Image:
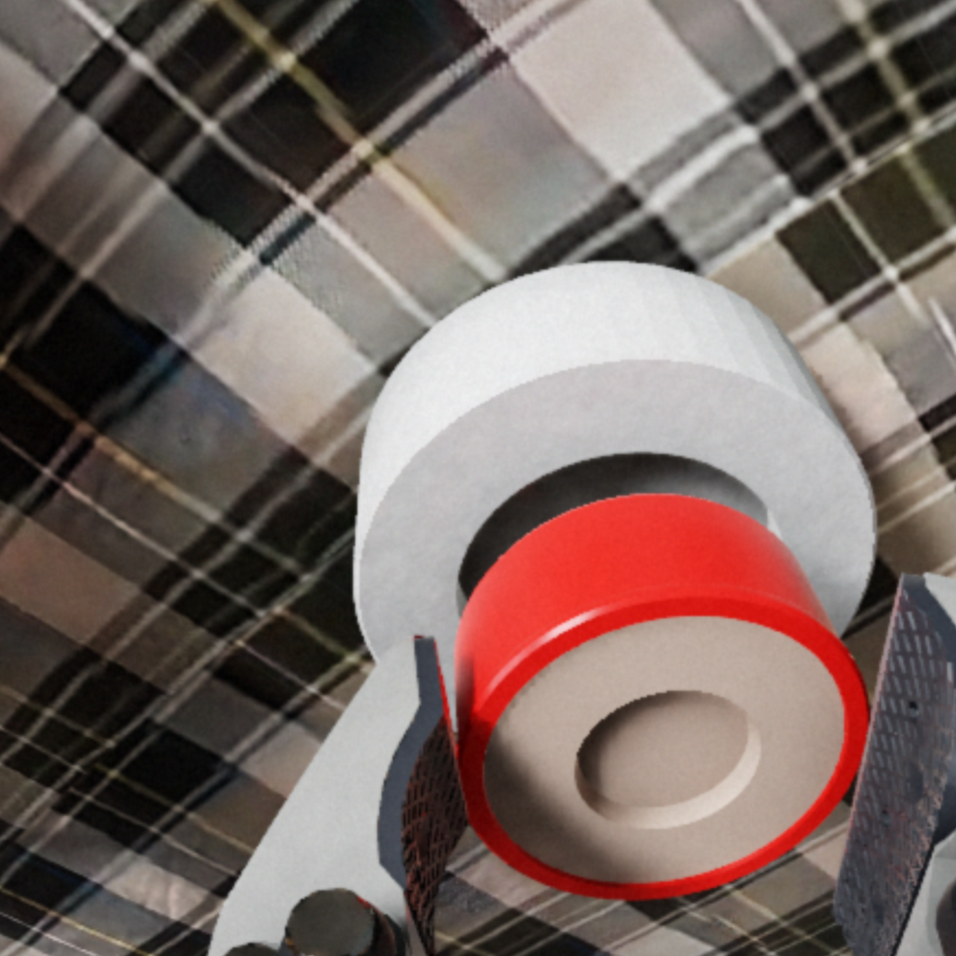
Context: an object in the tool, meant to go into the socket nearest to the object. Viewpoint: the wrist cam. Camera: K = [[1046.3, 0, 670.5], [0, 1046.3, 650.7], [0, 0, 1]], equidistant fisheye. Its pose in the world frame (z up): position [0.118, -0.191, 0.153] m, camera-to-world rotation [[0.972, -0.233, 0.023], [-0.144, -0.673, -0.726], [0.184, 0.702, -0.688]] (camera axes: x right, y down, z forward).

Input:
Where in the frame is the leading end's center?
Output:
(637, 648)
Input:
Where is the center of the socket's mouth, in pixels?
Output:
(623, 590)
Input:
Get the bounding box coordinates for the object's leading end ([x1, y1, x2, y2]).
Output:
[456, 489, 811, 778]
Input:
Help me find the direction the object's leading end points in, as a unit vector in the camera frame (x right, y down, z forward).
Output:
[-0.19, -0.61, 0.77]
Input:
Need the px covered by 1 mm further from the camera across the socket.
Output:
4.6
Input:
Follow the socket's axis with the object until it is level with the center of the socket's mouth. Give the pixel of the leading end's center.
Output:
(617, 563)
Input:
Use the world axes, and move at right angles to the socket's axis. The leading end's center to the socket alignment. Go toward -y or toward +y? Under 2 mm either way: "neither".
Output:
-y
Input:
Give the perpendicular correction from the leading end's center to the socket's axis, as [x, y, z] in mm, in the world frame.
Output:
[-0.2, -5.9, 0.0]
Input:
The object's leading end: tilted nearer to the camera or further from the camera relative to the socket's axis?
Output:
Further
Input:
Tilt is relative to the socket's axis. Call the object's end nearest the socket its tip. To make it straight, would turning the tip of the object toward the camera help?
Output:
Yes
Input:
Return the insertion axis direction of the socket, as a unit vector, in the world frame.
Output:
[0.00, 0.00, -1.00]
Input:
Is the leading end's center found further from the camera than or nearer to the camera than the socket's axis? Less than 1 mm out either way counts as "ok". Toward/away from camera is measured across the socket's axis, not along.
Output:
Nearer
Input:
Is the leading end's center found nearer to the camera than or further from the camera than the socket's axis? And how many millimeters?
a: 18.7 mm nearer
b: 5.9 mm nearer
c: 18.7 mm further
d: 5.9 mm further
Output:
b
